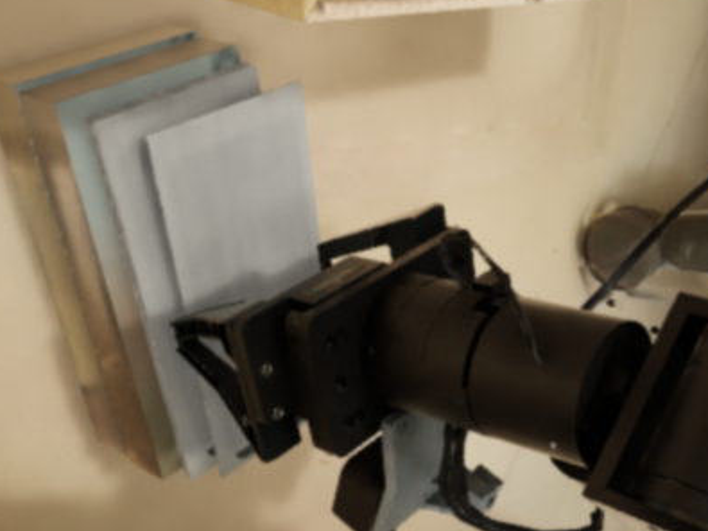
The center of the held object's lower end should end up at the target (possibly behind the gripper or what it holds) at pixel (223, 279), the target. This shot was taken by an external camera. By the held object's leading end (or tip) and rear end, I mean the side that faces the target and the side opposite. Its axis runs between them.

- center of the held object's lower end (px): (257, 290)
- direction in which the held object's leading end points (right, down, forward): [-0.79, -0.36, 0.50]
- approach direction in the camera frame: [-0.79, -0.32, 0.52]
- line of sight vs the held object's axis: 46 deg
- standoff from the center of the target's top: 4.8 mm
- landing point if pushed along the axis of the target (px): (250, 288)
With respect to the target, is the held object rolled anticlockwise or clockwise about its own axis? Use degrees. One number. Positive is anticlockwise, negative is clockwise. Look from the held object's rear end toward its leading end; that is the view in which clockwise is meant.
-1
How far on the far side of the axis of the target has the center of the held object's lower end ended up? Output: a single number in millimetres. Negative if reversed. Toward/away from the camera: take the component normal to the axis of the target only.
17.7
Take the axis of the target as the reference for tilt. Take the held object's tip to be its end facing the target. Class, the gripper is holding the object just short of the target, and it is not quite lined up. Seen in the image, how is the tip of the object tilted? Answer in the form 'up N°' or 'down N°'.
up 2°
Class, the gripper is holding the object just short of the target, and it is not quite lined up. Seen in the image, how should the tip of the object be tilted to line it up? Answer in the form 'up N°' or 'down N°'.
down 2°
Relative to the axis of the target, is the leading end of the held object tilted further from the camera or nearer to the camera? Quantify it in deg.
nearer, 1 deg
